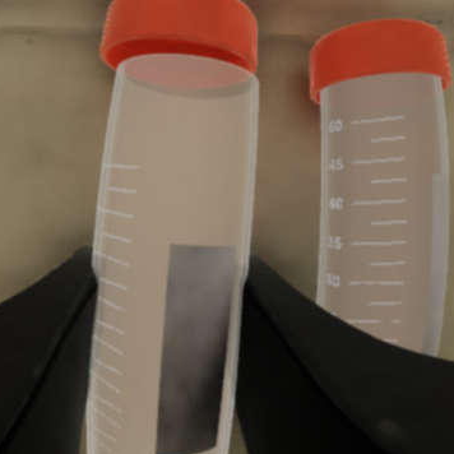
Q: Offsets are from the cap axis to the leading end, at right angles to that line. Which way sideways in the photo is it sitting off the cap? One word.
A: right
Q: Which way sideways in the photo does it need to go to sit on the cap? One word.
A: left
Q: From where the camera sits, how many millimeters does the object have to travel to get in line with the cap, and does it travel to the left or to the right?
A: 2.5 mm, to the left
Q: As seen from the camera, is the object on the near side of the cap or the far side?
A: near
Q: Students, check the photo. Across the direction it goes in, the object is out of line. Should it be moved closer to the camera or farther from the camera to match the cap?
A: Farther
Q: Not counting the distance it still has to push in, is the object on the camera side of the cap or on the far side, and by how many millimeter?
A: On the camera side, 3.3 mm.
